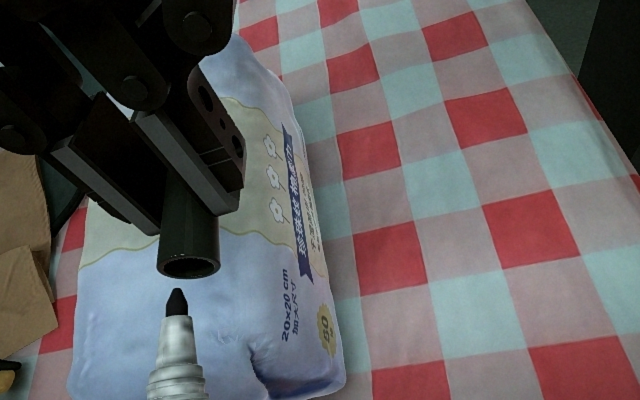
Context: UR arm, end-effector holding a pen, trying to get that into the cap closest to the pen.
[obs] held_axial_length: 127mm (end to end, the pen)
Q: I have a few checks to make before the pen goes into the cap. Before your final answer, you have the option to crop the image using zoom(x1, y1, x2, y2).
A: zoom(100, 210, 290, 400)
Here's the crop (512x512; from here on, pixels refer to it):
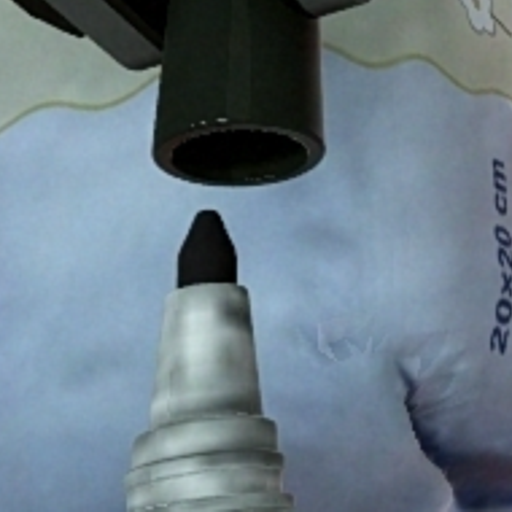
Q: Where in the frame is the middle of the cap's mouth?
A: (240, 157)
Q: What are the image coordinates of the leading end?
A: (207, 211)
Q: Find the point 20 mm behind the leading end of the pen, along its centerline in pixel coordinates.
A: (206, 443)
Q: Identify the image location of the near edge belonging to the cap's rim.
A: (242, 130)
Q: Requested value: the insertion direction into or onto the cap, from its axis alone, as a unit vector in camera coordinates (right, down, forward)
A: [-0.14, -0.85, 0.51]
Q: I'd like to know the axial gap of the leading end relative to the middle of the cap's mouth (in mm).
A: 7 mm
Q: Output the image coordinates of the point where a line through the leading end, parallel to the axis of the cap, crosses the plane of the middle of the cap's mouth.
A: (210, 142)
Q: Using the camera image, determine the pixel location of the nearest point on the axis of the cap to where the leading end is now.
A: (238, 224)
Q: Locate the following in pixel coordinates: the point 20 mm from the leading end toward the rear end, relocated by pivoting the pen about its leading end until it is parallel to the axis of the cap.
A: (197, 443)
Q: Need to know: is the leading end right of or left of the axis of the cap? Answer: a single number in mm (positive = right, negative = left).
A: -3
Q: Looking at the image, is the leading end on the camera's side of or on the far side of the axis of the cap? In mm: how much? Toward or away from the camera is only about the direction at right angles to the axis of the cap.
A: camera's side, 4 mm
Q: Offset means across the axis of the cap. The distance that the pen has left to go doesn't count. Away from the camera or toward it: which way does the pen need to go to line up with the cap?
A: away
